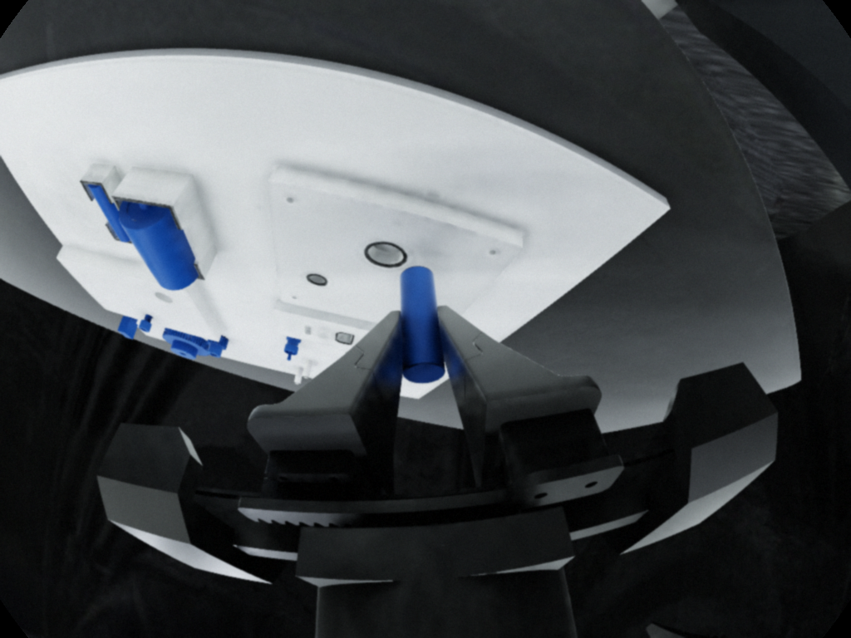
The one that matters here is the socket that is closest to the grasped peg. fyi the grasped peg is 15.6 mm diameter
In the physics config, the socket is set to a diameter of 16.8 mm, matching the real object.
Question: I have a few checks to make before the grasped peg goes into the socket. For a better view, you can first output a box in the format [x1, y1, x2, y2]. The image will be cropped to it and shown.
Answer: [320, 180, 520, 380]
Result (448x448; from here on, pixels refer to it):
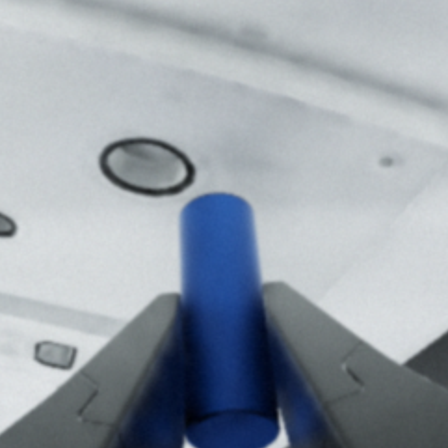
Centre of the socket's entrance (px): (146, 168)
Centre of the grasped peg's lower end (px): (216, 219)
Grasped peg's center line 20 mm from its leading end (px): (222, 296)
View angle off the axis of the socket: 55°
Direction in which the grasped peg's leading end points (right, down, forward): [-0.07, -0.79, 0.61]
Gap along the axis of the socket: 10.9 mm
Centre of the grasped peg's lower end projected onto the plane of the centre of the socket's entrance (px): (222, 175)
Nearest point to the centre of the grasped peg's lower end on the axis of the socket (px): (138, 211)
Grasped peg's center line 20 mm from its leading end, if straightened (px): (204, 308)

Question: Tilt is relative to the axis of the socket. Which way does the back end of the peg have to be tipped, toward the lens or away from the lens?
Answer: Away from the lens

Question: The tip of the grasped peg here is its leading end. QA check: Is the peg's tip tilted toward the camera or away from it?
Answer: The tip is tilted 13° away from the camera.

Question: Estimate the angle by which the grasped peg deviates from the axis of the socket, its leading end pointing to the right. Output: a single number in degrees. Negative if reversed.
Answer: -8

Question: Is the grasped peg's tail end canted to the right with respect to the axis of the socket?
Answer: Yes

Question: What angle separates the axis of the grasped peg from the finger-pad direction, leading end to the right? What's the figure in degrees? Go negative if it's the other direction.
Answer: 0

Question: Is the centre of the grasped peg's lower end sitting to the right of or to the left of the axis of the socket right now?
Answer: Right

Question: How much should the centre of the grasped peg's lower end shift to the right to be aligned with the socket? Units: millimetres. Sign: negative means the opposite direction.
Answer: -15.9
